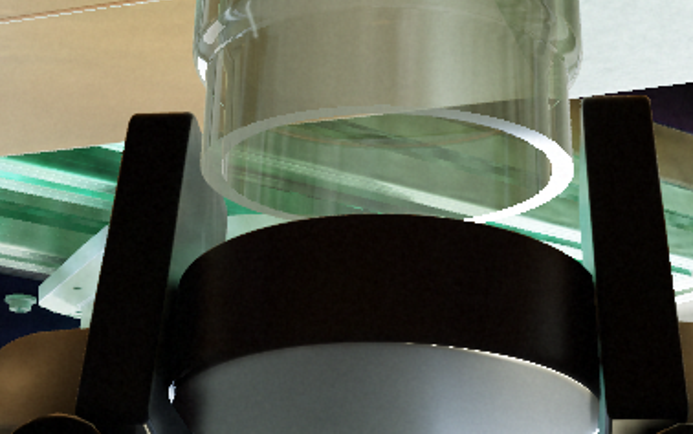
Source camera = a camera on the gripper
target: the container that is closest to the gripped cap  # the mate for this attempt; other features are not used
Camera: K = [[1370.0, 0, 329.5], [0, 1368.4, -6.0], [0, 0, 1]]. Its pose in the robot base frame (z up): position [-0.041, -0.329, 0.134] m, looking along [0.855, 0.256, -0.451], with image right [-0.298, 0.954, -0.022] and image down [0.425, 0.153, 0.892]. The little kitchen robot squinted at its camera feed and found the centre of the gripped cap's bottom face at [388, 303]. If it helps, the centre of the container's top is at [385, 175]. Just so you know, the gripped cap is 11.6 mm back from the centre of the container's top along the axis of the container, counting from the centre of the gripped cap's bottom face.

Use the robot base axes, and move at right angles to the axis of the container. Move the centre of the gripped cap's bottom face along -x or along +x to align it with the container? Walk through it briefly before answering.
Move right ≈ -0.3 mm, along [-0.33, 0.94, 0.00]
Move to the far side ≈ -7.2 mm, along [0.94, 0.33, 0.00]
x: -0.3 × -0.33 + -7.2 × 0.94 = -6.7 mm
So: -x
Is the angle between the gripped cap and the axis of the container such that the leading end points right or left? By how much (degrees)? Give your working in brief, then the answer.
Leading end at [388, 303]
10 mm back along its center line: [387, 397]
If it were straight, that would be at [388, 401]
The difference has a component of 0.7 px left
At about 9.91 px/mm, that's 0.7 / 9.91 = 0.1 mm
Its back end leans asin(0.1 / 10) = 1° that way, so its leading end points right
So: right, 1°
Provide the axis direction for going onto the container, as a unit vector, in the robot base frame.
[0.00, 0.00, -1.00]
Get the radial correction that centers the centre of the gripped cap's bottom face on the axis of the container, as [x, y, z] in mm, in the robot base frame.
[-6.7, -2.7, 0.0]
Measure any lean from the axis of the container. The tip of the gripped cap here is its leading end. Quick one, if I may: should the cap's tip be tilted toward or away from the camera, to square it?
Toward
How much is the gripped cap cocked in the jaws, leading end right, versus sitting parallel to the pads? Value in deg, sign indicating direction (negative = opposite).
0
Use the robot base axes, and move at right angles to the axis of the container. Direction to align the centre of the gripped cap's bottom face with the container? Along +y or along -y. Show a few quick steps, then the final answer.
Move right ≈ -0.3 mm, along [-0.33, 0.94, 0.00]
Move to the far side ≈ -7.2 mm, along [0.94, 0.33, 0.00]
y: -0.3 × 0.94 + -7.2 × 0.33 = -2.7 mm
So: -y
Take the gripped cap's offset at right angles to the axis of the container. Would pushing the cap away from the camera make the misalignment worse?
Yes
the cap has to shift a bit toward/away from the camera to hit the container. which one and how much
toward, 7.2 mm
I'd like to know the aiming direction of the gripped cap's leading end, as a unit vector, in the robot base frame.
[0.12, 0.05, -0.99]
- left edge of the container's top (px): [200, 173]
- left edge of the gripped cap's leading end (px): [179, 299]
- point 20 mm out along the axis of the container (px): [385, 370]
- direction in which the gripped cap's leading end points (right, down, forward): [0.03, -0.82, 0.57]
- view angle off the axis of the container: 71°
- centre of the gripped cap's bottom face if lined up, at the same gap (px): [385, 285]
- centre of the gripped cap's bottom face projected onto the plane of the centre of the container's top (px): [388, 197]
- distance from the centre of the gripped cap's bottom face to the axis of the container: 7.3 mm
